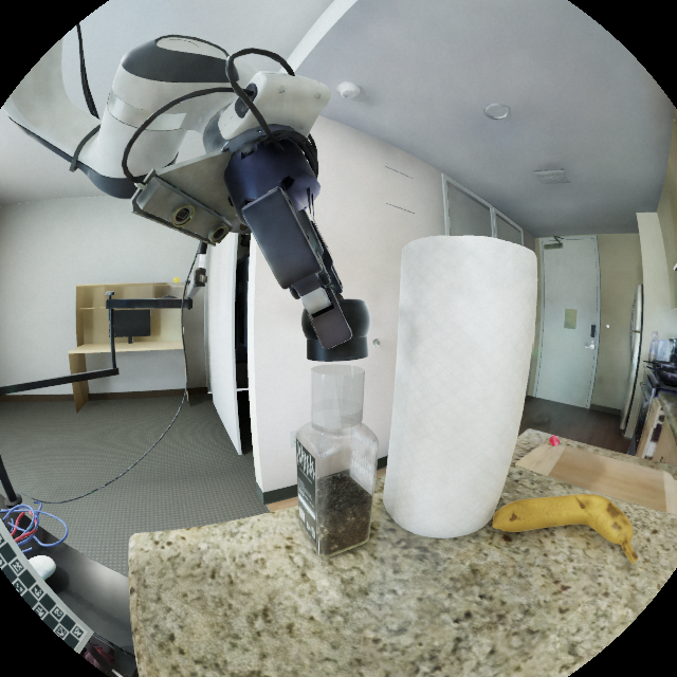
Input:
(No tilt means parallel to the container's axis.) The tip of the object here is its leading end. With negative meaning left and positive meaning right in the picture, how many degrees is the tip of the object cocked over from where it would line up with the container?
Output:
4°
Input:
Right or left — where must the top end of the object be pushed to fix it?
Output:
It must be pushed to the right.
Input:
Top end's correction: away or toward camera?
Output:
toward
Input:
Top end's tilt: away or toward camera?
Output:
away
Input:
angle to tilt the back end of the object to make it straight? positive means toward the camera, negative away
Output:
+2°
